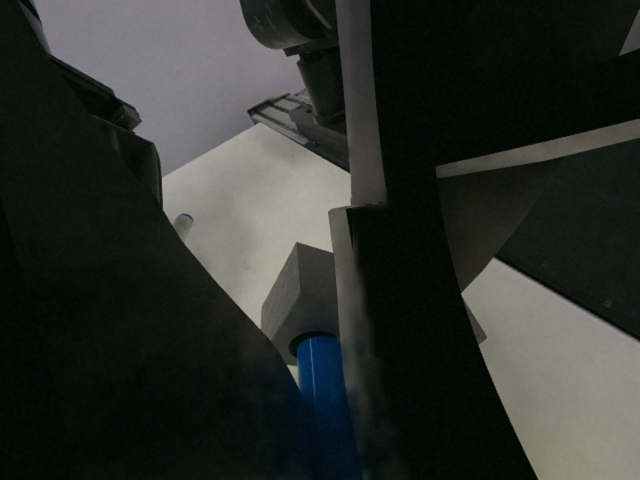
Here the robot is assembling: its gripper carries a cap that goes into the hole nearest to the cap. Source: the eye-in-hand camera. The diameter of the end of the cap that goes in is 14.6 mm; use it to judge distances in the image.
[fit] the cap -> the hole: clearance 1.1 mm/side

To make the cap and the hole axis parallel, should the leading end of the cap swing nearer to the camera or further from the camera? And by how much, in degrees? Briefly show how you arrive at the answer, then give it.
If it were straight, the cap would be seen about 58° from end-on
It's seen about 61° from end-on
Its rear end leans 61 - 58 = 3° further from the camera, so its leading end points nearer to the camera
So: 3° further
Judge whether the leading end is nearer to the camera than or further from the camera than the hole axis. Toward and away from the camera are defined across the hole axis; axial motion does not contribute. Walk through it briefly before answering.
Leading end at [319, 347], hole at [314, 346]
Gap along the axis ≈ 2.4 mm
Pushed straight in, it lands at [318, 340]
Its miss has a component of 5.0 px nearer to the camera
Scale that way ≈ 1.77 px/mm
Offset = 5.0 / 1.77 = 2.8 mm
So: nearer
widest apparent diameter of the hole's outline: 51 px
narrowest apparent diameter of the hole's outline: 29 px
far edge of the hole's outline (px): [315, 360]
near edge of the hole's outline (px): [312, 331]
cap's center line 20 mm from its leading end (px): [325, 416]
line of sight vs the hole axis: 57°
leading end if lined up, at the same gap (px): [314, 353]
